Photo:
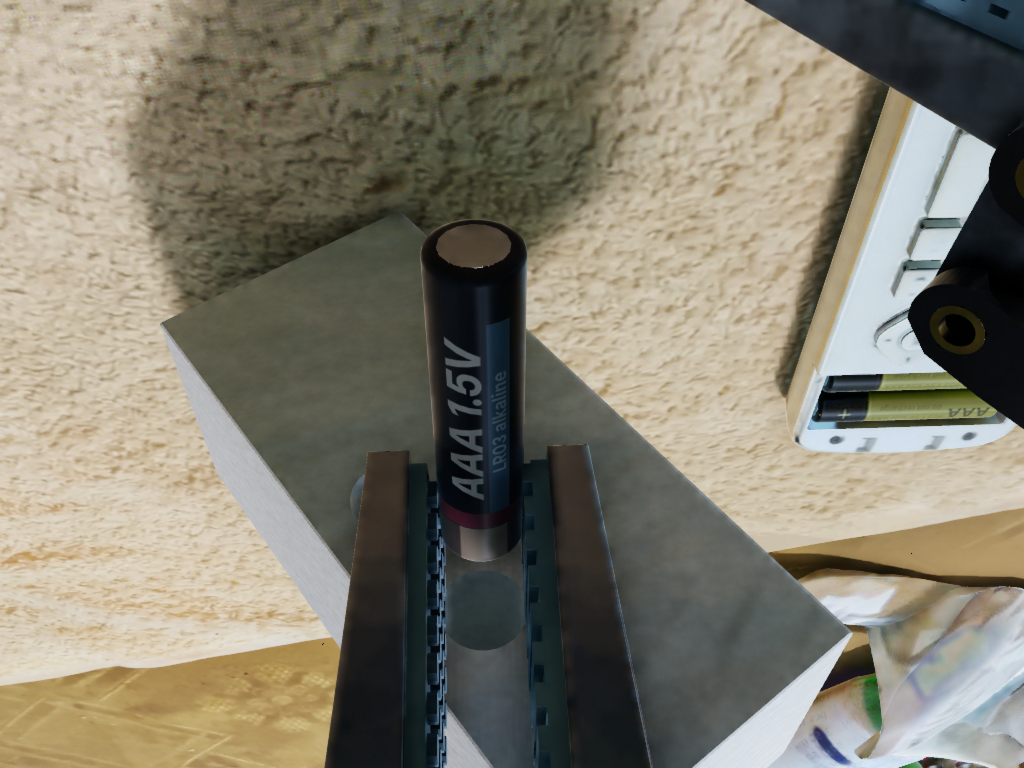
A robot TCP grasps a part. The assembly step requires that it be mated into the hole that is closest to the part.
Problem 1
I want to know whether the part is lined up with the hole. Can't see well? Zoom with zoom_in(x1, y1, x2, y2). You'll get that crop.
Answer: zoom_in(280, 268, 780, 768)
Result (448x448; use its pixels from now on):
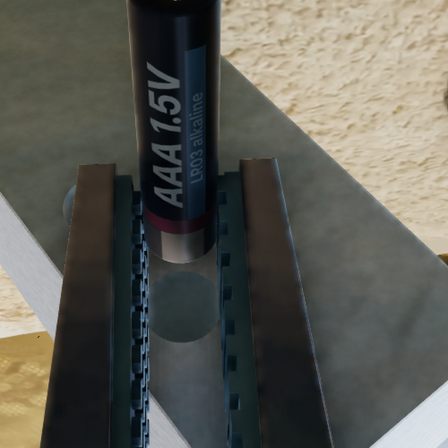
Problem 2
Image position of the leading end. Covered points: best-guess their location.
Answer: [181, 240]
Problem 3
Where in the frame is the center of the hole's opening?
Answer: [182, 305]
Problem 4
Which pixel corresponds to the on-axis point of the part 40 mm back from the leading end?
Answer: [174, 13]
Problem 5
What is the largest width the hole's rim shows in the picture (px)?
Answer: 79 px
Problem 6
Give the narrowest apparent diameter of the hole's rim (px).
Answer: 71 px
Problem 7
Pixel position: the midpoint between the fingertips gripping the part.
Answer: [180, 228]
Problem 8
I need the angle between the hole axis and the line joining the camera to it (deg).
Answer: 27.7°
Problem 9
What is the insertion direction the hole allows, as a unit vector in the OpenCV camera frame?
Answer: [0.00, 0.65, 0.76]
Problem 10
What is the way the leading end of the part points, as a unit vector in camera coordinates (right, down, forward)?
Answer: [0.00, 0.73, 0.68]
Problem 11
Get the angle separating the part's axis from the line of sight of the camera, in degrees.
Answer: 38.1°
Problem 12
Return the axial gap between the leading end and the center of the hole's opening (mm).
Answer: 19 mm
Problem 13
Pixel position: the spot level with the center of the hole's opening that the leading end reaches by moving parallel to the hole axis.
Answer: [183, 305]
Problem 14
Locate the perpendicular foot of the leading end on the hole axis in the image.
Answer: [179, 240]
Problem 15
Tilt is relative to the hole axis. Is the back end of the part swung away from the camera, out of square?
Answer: Yes
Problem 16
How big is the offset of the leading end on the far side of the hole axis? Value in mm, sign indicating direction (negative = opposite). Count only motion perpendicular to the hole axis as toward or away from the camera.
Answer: 0
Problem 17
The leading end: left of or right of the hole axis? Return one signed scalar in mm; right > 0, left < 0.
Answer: 0
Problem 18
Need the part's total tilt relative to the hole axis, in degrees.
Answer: 6.4°
